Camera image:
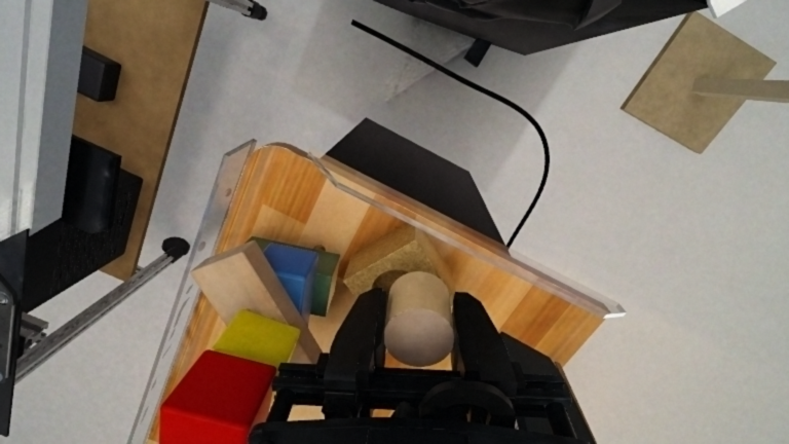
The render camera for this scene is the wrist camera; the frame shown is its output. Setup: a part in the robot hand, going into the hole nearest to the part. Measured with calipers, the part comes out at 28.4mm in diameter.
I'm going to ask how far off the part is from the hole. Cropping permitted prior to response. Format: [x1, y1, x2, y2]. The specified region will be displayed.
[330, 180, 510, 360]
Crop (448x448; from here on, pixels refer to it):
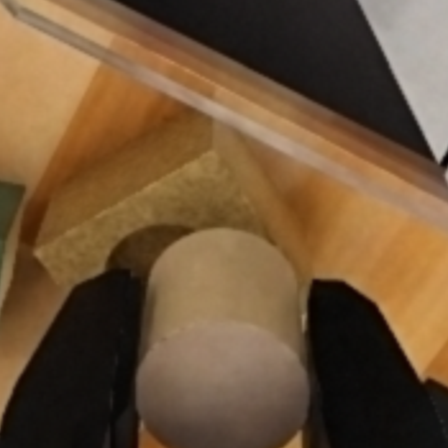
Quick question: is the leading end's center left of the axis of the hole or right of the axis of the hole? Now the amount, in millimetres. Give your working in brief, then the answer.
Leading end at [222, 293], hole at [167, 281]
Gap along the axis ≈ 31.2 mm
Pushed straight in, it lands at [221, 215]
Its miss has a component of 50.7 px right
Scale that way ≈ 4.48 px/mm
Offset = 50.7 / 4.48 = 11.3 mm
Final answer: 11.3 mm right
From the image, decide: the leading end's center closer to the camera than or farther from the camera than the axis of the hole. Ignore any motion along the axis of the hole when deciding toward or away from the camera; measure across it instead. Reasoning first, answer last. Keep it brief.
Leading end at [222, 293], hole at [167, 281]
Gap along the axis ≈ 31.2 mm
Pushed straight in, it lands at [221, 215]
Its miss has a component of 68.2 px closer to the camera
Scale that way ≈ 3.92 px/mm
Offset = 68.2 / 3.92 = 17.4 mm
Final answer: Closer
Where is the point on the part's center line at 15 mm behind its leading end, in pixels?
[222, 341]
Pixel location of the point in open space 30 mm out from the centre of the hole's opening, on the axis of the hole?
[160, 363]
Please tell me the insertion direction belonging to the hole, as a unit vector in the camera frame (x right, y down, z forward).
[0.05, -0.36, 0.93]
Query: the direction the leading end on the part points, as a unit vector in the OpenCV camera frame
[0.06, -0.37, 0.93]
